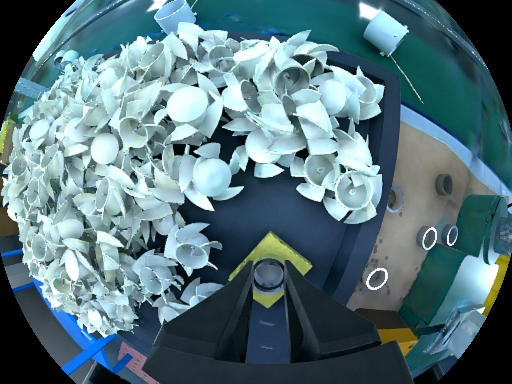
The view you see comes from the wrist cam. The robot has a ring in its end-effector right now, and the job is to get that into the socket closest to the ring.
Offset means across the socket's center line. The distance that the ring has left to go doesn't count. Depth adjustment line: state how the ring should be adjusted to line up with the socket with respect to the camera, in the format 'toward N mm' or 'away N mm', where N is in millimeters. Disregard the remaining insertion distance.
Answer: away 11.9 mm
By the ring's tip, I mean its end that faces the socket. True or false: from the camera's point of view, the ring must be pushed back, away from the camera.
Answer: True
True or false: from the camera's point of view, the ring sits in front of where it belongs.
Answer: True
